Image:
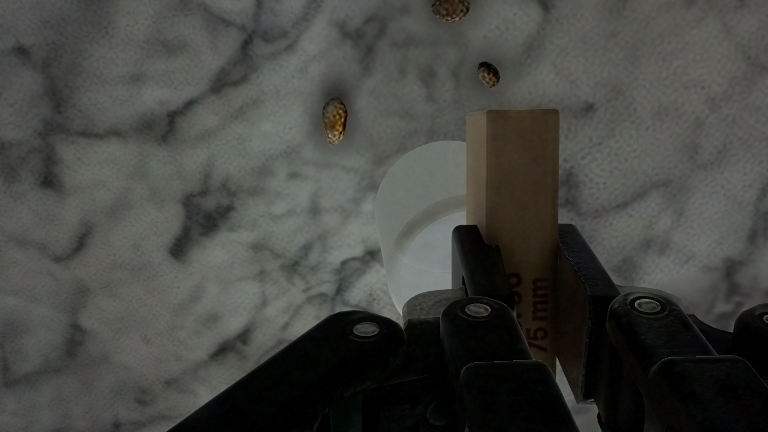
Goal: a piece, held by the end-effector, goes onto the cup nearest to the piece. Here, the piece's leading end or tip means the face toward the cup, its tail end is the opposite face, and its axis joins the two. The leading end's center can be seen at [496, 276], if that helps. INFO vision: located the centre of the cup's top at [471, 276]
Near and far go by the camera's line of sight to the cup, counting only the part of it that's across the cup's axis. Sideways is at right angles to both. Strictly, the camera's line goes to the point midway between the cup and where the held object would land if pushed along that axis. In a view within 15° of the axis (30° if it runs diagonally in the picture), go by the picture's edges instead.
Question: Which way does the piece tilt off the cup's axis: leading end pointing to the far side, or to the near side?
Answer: Far side
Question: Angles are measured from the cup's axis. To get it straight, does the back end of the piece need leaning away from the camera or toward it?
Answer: Away from the camera
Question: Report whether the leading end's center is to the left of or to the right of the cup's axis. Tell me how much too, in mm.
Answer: 6 mm right
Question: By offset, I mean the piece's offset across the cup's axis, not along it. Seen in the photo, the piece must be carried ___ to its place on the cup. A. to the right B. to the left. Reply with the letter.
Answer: B
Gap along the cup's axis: 28 mm
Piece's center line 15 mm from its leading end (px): [511, 289]
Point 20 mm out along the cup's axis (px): [484, 313]
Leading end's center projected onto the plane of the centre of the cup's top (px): [475, 228]
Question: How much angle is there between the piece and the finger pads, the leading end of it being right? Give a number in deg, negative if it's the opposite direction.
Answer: -2
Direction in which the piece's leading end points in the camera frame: [-0.06, -0.10, 0.99]
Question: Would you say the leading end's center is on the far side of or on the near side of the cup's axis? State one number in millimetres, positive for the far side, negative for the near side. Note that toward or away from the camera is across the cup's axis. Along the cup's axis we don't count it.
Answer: -13
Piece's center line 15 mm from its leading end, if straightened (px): [511, 309]
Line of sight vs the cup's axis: 29°
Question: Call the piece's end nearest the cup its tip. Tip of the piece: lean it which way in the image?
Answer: Right
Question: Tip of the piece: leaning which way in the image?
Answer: Left
